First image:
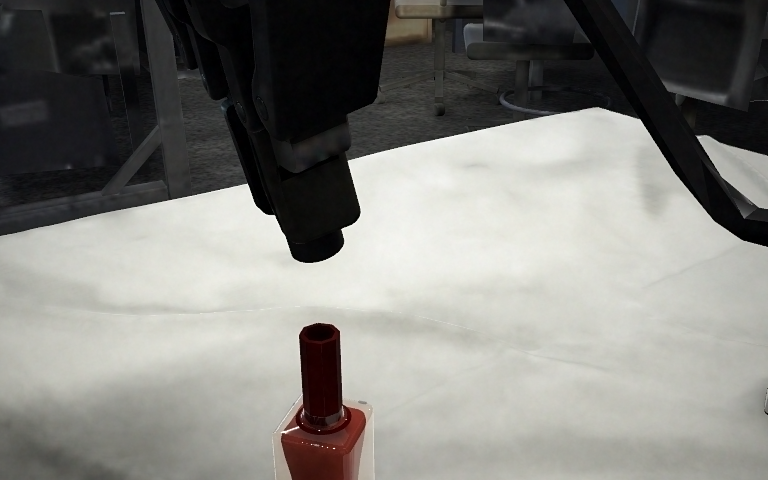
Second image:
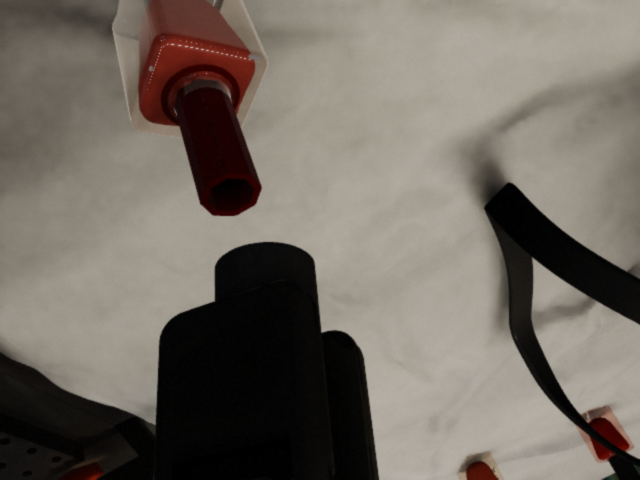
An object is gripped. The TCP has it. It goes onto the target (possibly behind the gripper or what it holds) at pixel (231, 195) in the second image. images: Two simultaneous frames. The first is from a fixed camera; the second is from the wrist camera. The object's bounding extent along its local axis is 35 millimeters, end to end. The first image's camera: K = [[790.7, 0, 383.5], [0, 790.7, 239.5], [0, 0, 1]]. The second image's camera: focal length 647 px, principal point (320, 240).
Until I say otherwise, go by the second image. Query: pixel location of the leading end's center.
(265, 267)
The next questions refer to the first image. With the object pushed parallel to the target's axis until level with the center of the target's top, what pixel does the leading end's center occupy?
(321, 319)
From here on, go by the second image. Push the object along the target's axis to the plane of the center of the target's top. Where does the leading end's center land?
(231, 165)
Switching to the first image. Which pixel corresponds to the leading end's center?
(318, 247)
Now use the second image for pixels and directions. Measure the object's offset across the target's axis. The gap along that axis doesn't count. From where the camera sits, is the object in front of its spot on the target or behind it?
in front
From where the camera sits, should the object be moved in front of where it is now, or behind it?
behind
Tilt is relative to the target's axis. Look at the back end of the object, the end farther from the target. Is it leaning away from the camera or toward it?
Away
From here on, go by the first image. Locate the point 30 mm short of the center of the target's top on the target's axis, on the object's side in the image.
(315, 245)
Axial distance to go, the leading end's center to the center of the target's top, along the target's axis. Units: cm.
2.6 cm
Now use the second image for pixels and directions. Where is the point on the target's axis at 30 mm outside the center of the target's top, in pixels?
(268, 316)
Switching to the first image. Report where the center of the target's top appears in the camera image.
(319, 333)
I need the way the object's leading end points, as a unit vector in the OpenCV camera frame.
[0.20, 0.82, 0.53]
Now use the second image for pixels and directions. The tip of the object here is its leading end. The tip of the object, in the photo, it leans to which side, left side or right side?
right
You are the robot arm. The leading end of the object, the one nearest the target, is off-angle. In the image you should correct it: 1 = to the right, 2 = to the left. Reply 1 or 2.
2
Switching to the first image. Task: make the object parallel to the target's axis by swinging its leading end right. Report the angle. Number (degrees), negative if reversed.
-12
